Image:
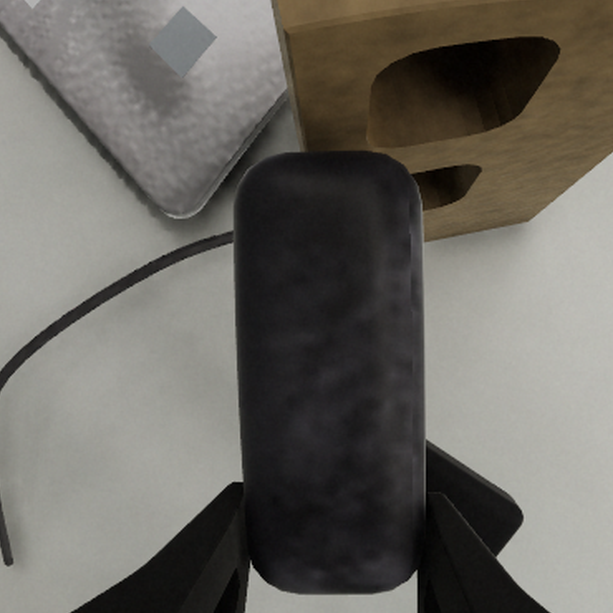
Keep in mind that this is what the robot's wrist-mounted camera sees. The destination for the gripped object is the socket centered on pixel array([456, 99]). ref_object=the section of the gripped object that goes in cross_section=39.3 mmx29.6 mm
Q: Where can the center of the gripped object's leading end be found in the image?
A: (329, 164)
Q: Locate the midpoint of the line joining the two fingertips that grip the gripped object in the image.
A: (336, 514)
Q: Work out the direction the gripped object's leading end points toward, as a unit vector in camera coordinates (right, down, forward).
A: [-0.02, -1.00, -0.05]
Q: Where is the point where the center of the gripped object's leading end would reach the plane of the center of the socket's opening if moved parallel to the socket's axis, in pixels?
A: (323, 139)
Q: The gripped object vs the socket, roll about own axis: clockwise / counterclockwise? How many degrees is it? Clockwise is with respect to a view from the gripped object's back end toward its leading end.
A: Counterclockwise, 2 degrees
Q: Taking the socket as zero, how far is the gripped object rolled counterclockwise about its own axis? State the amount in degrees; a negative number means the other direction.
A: 2
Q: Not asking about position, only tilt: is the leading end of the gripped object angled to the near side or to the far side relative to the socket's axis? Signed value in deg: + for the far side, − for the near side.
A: -6
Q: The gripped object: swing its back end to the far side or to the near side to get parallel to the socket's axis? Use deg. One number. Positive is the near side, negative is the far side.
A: 6
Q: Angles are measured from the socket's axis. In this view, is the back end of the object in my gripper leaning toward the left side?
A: Yes
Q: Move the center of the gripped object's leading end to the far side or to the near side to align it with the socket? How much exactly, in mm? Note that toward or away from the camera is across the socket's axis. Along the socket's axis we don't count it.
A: Near side, 3.2 mm
